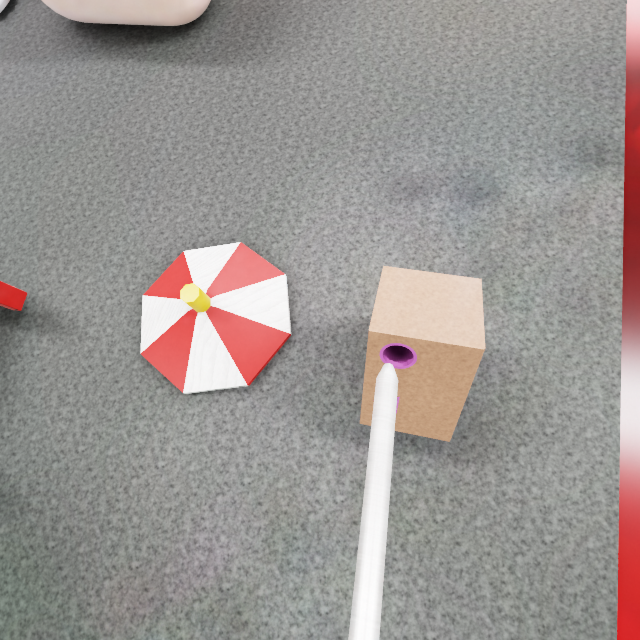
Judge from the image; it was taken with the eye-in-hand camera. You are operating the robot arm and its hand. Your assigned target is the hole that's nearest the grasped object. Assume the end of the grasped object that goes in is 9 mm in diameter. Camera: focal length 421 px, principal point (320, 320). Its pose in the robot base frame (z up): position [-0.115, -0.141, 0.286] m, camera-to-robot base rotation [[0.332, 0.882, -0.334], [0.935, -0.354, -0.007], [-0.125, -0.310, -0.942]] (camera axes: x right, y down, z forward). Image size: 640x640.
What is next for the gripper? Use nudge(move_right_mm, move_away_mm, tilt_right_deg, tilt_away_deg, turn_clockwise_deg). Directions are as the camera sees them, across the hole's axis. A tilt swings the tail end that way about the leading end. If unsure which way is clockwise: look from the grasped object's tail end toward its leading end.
nudge(3.5, 7.6, -3, -11, 0)
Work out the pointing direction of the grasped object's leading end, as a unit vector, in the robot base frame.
[-0.84, 0.44, -0.31]
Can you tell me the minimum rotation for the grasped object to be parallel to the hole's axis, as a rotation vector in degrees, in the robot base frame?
[-4, -10, -3]
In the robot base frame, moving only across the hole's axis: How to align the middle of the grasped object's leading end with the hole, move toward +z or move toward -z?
-z
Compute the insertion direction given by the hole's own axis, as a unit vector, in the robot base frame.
[-0.75, 0.45, -0.49]
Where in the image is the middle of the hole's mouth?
(398, 356)
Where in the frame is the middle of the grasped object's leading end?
(388, 365)
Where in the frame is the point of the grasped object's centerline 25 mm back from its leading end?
(383, 420)
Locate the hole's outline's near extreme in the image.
(399, 345)
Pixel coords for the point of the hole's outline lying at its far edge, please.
(396, 366)
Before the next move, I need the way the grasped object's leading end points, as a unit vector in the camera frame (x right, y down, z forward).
[0.17, -0.80, 0.57]
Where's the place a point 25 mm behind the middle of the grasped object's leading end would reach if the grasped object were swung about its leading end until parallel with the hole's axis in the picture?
(380, 413)
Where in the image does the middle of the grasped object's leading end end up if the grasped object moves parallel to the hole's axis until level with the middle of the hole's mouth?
(392, 343)
